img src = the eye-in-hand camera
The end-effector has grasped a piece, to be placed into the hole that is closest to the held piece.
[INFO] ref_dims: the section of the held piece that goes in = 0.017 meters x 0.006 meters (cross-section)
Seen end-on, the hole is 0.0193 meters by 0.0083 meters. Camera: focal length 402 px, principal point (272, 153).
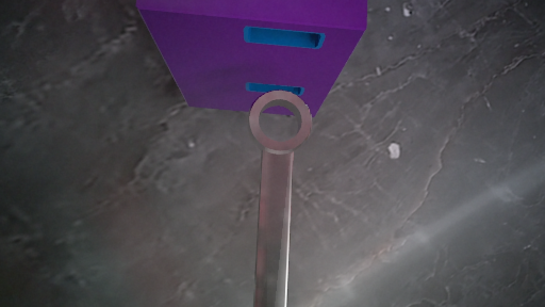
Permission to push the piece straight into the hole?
No. Turn the piece 3° counterclockwise, as seen from its tail end. Move the piece 1.8 mm toward the camera. Then push it straight in.
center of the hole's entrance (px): (283, 38)
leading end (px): (280, 92)
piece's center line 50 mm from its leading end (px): (272, 287)
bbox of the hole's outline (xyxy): [247, 27, 321, 48]
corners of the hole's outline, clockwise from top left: (247, 27), (321, 34), (316, 48), (248, 41)
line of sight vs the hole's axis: 64°
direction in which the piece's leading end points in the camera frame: [0.04, -0.98, 0.17]
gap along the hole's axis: 14.6 mm
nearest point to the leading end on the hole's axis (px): (279, 89)
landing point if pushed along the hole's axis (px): (284, 41)
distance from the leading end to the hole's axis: 1.8 mm
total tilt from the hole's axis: 2°
